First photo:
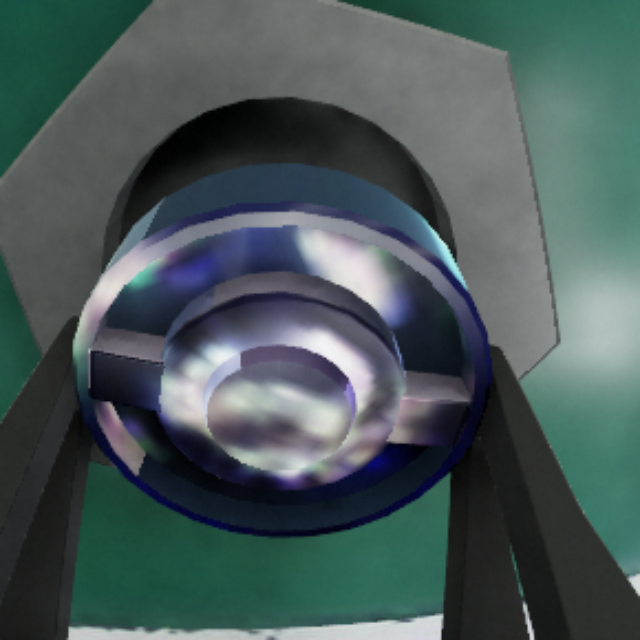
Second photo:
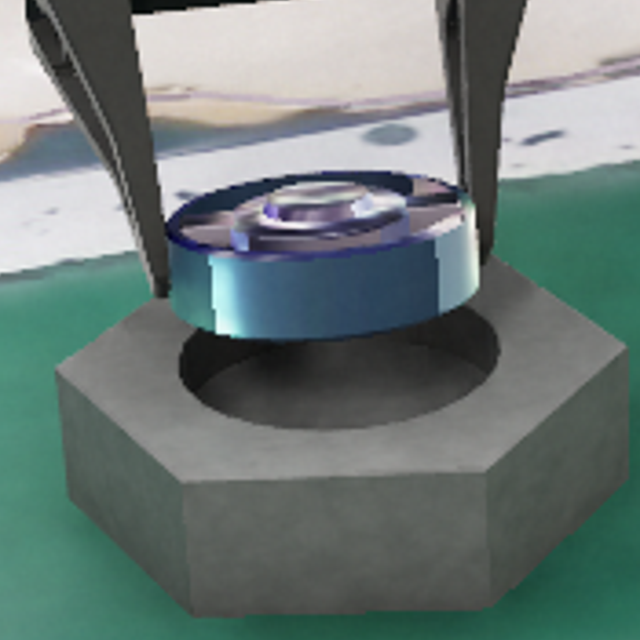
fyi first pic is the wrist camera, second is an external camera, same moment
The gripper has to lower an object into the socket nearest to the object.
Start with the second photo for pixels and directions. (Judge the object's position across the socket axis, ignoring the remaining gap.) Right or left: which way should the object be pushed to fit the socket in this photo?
It should be pushed to the right.
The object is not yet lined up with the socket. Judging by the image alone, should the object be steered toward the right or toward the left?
Toward the right
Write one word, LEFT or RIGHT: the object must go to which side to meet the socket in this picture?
RIGHT
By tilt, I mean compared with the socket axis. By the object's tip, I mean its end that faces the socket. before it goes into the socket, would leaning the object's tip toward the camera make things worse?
yes
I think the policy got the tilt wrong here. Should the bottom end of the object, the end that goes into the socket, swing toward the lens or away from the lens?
away
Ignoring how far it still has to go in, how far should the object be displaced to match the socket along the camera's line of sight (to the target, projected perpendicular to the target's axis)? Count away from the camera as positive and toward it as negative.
-7 mm
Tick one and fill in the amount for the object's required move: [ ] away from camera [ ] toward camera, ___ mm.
Toward camera, 7 mm
